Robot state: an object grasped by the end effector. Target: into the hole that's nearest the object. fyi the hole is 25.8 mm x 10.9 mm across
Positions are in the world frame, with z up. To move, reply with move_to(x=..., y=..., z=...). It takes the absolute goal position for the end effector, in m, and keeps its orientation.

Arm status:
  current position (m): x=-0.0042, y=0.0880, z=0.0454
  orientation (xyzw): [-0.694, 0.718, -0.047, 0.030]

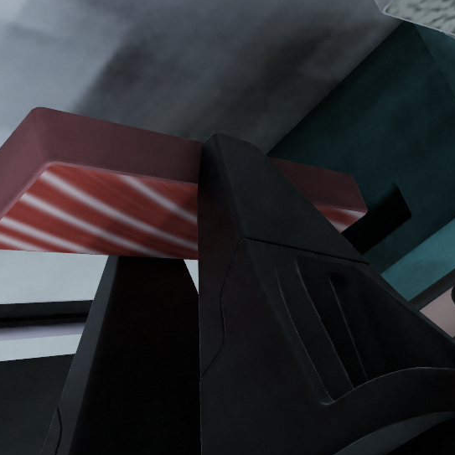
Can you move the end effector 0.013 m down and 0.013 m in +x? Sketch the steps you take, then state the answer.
Now at x=-0.0042, y=0.0880, z=0.0454
Move by x=0.0130, y=0.0000, z=-0.0130
x: -0.0042 + 0.0130 = 0.0088
y: 0.0880 + 0.0000 = 0.0880
z: 0.0454 - 0.0130 = 0.0324
Final answer: move_to(x=0.0088, y=0.0880, z=0.0324)
